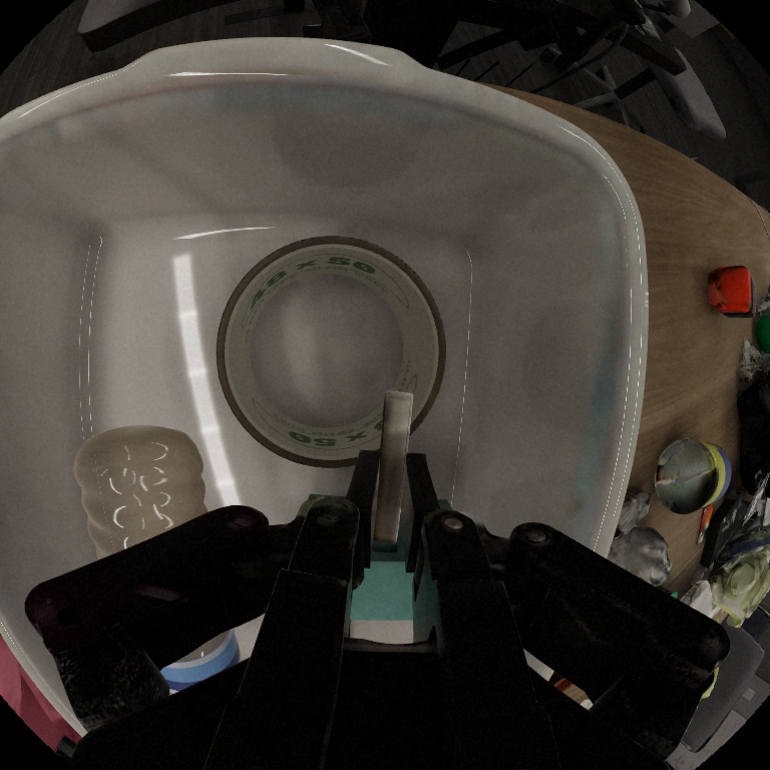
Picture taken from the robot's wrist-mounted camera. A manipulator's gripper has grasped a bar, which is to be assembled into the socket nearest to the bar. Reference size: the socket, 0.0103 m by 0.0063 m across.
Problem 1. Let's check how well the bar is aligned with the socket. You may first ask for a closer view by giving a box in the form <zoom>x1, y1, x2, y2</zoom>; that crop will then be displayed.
<zoom>320, 460, 440, 580</zoom>
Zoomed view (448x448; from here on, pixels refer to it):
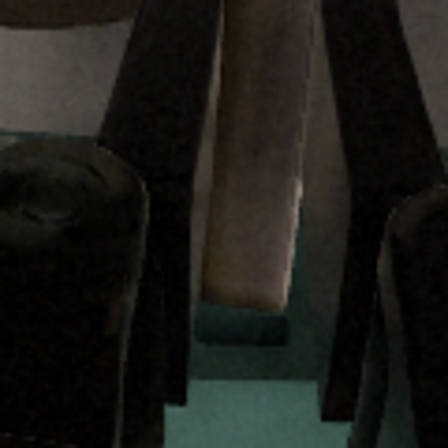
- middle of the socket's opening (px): (242, 329)
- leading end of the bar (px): (244, 295)
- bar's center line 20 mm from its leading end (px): (259, 140)
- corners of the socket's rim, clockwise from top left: (193, 312), (288, 315), (293, 346), (195, 344)
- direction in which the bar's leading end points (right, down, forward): [-0.07, 0.96, 0.26]
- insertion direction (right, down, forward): [-0.07, 0.99, 0.10]
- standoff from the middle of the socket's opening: 5.5 mm
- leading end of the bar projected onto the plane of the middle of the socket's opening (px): (240, 337)
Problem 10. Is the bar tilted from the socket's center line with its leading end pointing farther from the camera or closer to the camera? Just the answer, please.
farther
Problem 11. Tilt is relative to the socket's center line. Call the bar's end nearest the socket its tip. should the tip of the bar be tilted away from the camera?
no
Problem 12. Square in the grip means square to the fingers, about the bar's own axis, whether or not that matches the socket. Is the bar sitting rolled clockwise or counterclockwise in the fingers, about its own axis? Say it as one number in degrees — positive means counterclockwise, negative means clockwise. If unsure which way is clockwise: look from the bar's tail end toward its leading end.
-6
